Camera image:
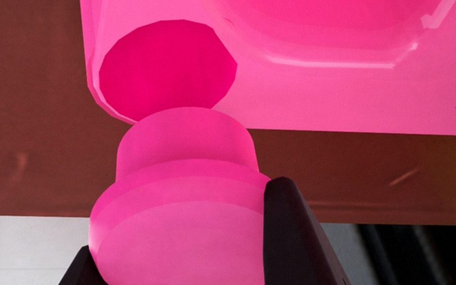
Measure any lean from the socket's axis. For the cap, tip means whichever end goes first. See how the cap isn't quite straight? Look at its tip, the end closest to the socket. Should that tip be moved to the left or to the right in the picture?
Left
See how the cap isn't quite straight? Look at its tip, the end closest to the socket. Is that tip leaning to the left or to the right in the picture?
Right
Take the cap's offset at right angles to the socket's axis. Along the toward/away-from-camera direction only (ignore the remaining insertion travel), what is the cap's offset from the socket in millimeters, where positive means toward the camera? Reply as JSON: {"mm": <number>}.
{"mm": -3.2}
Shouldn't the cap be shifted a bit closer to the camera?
Yes
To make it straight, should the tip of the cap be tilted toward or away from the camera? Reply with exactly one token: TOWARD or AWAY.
TOWARD
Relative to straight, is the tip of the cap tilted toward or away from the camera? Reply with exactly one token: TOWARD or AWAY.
AWAY
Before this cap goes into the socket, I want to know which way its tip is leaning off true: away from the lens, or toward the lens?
Away from the lens
